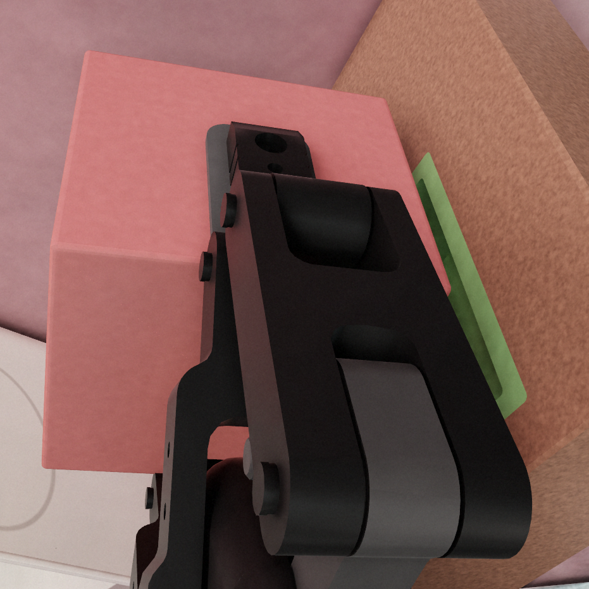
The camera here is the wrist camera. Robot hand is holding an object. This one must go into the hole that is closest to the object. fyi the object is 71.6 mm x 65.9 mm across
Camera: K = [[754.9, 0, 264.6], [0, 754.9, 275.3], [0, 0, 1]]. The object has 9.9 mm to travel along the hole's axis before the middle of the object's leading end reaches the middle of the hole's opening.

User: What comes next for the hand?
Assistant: Swing the object's back end 7° up in the image and 9° toward the camera, pivoting on its leading end. Move the object 16.7 mm down in the image and 3.4 mm away from the camera. Then guide it straight in.
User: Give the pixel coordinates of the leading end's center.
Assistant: (364, 292)
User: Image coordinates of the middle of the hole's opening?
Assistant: (377, 362)
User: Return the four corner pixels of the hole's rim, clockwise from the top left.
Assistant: (422, 176), (504, 392), (333, 547), (299, 344)
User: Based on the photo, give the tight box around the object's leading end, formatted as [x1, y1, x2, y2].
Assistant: [310, 97, 454, 484]
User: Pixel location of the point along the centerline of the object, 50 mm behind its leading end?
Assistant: (164, 271)
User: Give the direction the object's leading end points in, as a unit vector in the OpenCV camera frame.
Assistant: [0.97, 0.10, 0.21]
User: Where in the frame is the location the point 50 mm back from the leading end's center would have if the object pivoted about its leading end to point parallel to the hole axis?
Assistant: (173, 246)
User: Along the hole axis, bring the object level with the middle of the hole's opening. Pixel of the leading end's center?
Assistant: (398, 300)
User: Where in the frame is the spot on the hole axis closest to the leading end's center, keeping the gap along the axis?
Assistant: (344, 356)
